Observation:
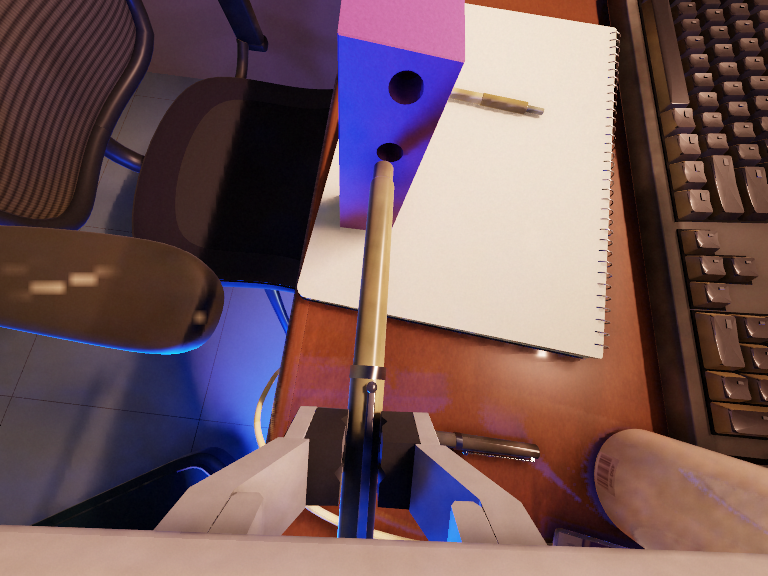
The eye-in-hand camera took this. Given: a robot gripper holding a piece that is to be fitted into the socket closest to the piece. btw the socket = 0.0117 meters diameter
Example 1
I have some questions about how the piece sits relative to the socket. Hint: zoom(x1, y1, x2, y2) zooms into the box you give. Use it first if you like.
zoom(300, 100, 450, 250)
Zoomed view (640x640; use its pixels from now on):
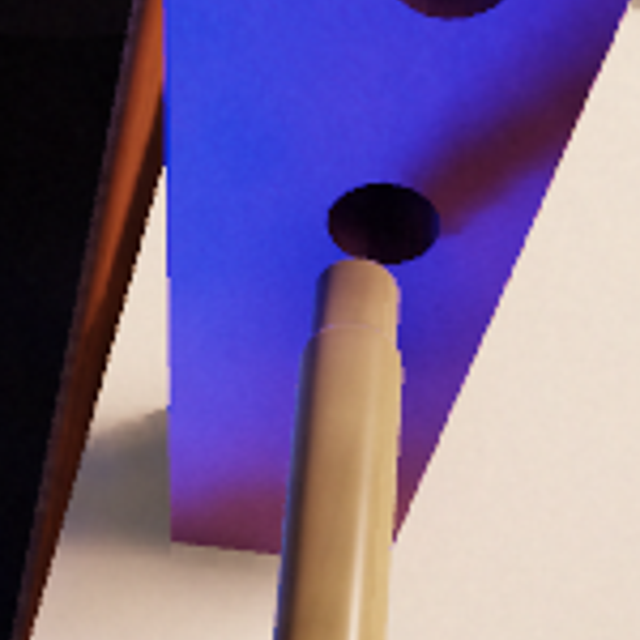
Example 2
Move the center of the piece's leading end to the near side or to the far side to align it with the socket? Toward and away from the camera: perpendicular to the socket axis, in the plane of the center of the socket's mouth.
Near side
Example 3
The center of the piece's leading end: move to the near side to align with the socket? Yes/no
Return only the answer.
Yes
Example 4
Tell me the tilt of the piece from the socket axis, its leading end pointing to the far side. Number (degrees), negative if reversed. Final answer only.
7.0
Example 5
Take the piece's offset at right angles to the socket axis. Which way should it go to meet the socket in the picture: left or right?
Right
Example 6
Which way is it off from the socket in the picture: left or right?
Left
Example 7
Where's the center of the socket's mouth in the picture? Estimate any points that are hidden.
(383, 225)
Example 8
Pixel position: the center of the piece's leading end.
(356, 288)
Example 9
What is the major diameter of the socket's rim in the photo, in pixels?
115
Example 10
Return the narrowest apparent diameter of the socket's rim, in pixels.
82
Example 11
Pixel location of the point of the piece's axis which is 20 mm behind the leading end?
(344, 446)
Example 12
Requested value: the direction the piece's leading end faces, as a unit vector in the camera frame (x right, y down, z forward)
[0.06, -0.94, 0.34]
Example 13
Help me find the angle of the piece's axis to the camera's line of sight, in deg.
46.0
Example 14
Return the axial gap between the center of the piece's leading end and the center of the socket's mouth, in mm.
4.5
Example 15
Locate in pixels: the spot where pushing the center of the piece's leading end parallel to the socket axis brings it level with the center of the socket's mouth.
(359, 251)
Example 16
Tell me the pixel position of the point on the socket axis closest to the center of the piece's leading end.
(381, 264)
